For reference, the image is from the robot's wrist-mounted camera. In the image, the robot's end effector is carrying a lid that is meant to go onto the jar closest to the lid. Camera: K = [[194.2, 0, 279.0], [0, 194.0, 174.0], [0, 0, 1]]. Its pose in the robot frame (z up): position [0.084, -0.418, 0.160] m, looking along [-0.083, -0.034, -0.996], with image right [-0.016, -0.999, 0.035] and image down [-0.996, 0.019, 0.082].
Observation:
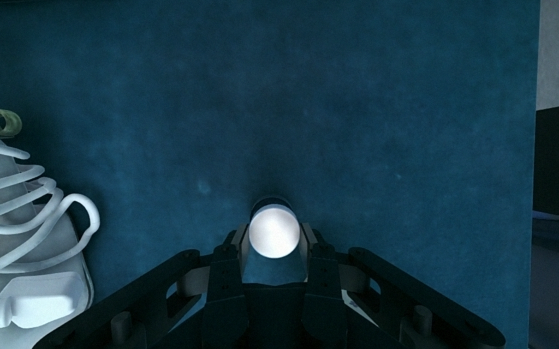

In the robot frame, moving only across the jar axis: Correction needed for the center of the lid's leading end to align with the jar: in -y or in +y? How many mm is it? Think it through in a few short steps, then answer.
Move right ≈ -1.9 mm, along [-0.01, -1.00, 0.00]
Move away from the camera ≈ -0.4 mm, along [-1.00, 0.01, 0.00]
y: -1.9 × -1.0 + -0.4 × 0.01 = 1.9 mm
=> +y, 1.9 mm

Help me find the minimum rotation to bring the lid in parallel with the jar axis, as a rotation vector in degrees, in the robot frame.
[1, 0, 0]

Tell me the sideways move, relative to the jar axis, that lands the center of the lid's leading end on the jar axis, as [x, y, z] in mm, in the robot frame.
[0.4, 1.9, 0.0]

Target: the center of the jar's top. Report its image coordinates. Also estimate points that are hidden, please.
(272, 223)

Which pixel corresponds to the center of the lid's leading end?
(274, 227)

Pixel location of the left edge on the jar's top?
(251, 224)

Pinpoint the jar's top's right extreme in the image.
(293, 223)

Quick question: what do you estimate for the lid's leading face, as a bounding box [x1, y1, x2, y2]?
[250, 203, 298, 251]

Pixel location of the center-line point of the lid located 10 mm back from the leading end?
(274, 232)

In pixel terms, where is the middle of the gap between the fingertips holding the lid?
(274, 238)

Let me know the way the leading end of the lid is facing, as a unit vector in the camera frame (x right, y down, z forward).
[-0.02, -0.08, 1.00]

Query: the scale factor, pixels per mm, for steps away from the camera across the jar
1.1

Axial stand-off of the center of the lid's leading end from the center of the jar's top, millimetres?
Unclear at this size: about 2 to 21 mm. A closer look would settle it.

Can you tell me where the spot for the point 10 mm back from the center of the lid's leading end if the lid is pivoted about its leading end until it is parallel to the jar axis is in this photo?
(274, 232)

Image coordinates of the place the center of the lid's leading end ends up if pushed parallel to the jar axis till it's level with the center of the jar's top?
(274, 224)
